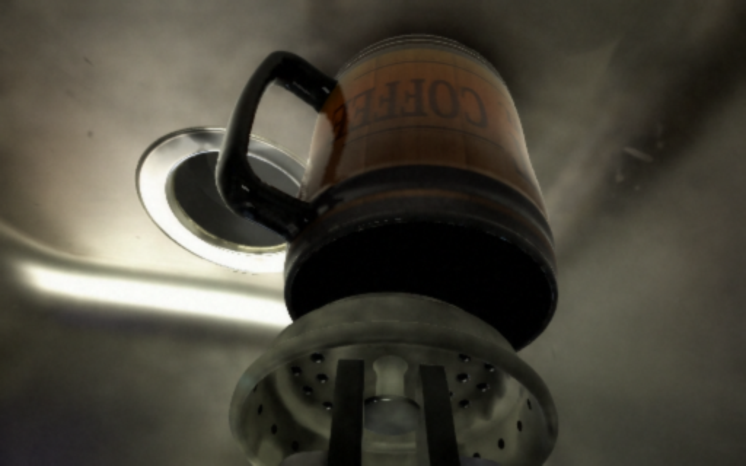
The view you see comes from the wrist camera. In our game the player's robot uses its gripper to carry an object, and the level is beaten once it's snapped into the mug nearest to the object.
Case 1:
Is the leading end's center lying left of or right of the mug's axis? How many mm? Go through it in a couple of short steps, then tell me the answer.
Leading end at (391, 365), mug at (418, 313)
Gap along the axis ≈ 15.7 mm
Pushed straight in, it lands at (392, 320)
Its miss has a component of 26.2 px left
Scale that way ≈ 3.14 px/mm
Offset = 26.2 / 3.14 = 8.3 mm
Answer: Left, 8.3 mm
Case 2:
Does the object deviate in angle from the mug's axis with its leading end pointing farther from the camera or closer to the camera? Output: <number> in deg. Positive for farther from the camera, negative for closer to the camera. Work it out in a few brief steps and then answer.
If it were straight, the object would be seen about 64° from end-on
It's seen about 53° from end-on
Its back end leans 64 - 53 = 11° closer to the camera, so its leading end points farther from the camera
Answer: 11
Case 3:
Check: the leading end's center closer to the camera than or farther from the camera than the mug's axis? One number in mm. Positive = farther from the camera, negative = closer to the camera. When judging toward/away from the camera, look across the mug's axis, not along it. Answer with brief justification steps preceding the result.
Leading end at (391, 365), mug at (418, 313)
Gap along the axis ≈ 15.7 mm
Pushed straight in, it lands at (392, 320)
Its miss has a component of 7.2 px farther from the camera
Scale that way ≈ 1.71 px/mm
Offset = 7.2 / 1.71 = 4.2 mm
Answer: 4.2
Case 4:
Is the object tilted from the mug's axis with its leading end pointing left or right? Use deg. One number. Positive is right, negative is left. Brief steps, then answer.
Leading end at (391, 365)
20 mm back along its center line: (390, 430)
If it were straight, that would be at (389, 436)
The difference has a component of 1.2 px right
At about 3.8 px/mm, that's 1.2 / 3.8 = 0.3 mm
Its back end leans asin(0.3 / 20) = 1° that way, so its leading end points left
Answer: -1
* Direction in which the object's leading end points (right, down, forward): [0.05, -0.59, 0.81]
